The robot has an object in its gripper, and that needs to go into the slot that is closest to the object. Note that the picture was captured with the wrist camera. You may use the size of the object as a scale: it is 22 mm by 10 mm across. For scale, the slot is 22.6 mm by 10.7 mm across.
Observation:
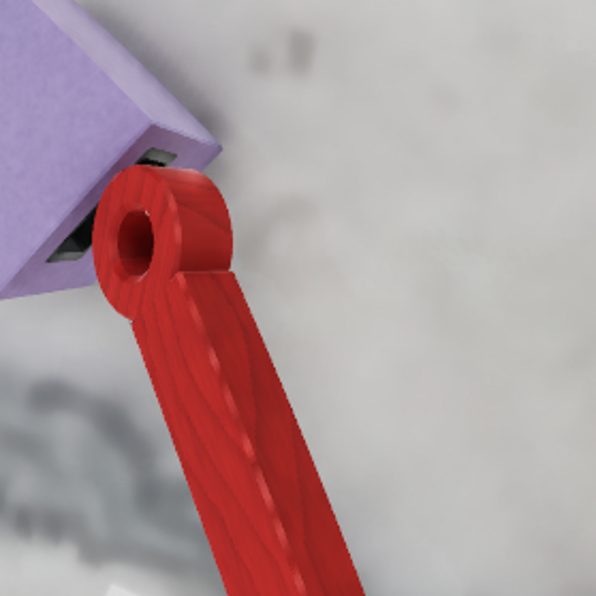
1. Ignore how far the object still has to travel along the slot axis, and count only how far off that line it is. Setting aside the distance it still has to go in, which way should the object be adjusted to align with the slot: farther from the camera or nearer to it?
Farther

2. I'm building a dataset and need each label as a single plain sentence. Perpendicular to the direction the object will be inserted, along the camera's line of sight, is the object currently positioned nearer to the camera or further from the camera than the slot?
It is positioned nearer to the camera.

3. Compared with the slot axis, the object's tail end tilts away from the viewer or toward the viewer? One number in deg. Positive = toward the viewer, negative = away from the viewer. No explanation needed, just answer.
+15

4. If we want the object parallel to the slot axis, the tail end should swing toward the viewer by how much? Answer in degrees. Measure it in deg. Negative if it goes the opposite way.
-15

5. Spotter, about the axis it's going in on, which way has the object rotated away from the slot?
Counterclockwise

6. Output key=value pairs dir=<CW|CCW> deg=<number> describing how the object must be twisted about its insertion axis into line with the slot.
dir=CW deg=24

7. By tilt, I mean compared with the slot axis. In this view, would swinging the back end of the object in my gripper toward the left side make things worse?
Yes

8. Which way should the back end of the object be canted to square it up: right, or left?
It should be canted right.
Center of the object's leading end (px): [134, 184]
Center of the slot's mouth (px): [111, 207]
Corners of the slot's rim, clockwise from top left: [143, 157], [167, 163], [84, 251], [54, 253]
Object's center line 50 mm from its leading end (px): [259, 500]
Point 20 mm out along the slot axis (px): [187, 295]
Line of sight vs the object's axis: 57°
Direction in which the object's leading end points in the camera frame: [-0.31, -0.87, 0.38]
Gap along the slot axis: 4 mm
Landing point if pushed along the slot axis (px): [117, 165]
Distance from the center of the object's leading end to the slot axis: 14 mm
